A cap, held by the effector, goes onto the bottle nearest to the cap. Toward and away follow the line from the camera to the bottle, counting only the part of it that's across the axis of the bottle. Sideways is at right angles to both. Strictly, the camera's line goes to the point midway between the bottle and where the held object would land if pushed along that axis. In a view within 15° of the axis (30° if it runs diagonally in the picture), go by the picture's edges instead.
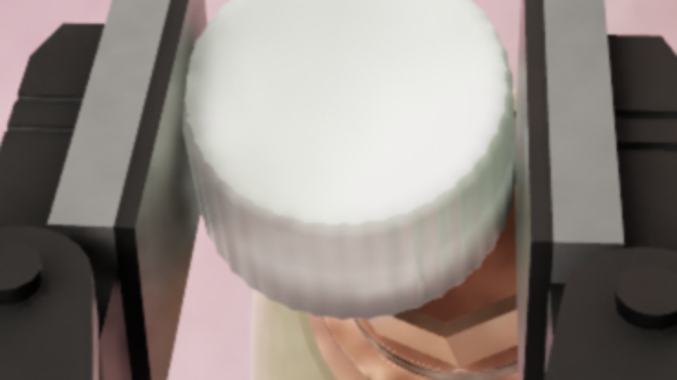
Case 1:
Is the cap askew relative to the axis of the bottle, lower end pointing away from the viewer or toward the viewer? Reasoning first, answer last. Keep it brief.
Lower end at (355, 179)
10 mm back along its center line: (348, 121)
If it were straight, that would be at (336, 143)
The difference has a component of 16.9 px away from the viewer
At about 10.77 px/mm, that's 16.9 / 10.77 = 1.6 mm
Its top leans asin(1.6 / 10) = 9° that way, so its lower end points toward the viewer
=> Toward

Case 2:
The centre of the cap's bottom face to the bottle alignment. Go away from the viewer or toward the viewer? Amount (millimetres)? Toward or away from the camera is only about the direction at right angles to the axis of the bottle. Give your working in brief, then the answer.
Lower end at (355, 179), bottle at (446, 215)
Gap along the axis ≈ 10.9 mm
Pushed straight on, it lands at (373, 214)
Its miss has a component of 31.0 px away from the viewer
Scale that way ≈ 9.98 px/mm
Offset = 31.0 / 9.98 = 3.1 mm
=> Toward, 3.1 mm

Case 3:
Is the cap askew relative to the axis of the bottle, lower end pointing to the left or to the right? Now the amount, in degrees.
Left, 10 degrees
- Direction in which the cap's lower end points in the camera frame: [0.12, 0.53, 0.84]
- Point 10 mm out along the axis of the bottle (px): (433, 183)
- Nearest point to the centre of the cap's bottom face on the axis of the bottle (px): (432, 180)
